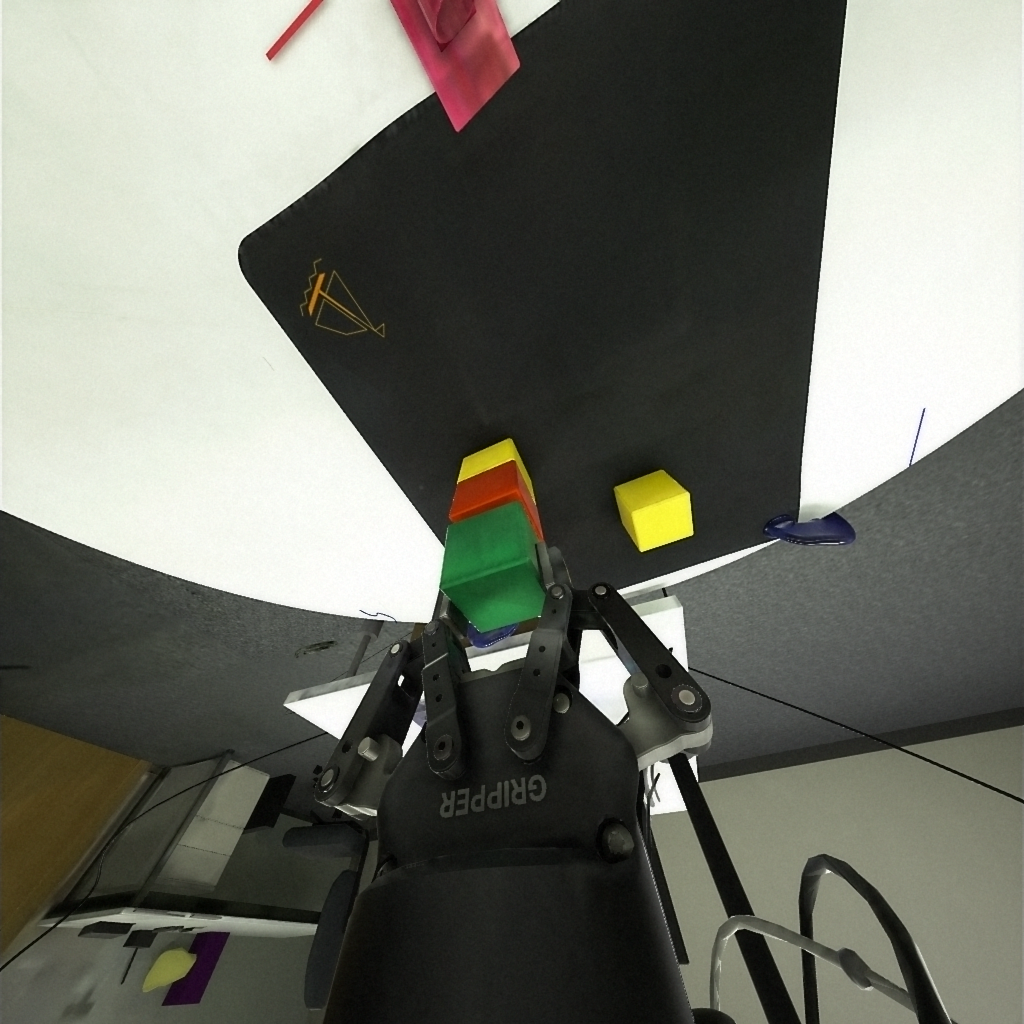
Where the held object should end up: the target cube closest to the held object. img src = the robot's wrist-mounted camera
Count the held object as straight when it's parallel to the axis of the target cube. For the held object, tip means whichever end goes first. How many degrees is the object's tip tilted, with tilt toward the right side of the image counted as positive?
-2°

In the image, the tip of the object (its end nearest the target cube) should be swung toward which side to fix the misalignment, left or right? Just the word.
right

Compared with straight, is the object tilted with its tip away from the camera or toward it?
It's tilted with its tip toward the camera.

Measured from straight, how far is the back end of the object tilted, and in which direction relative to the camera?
6°, away from the camera

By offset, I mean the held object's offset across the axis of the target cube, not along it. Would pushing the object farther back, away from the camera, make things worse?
Yes
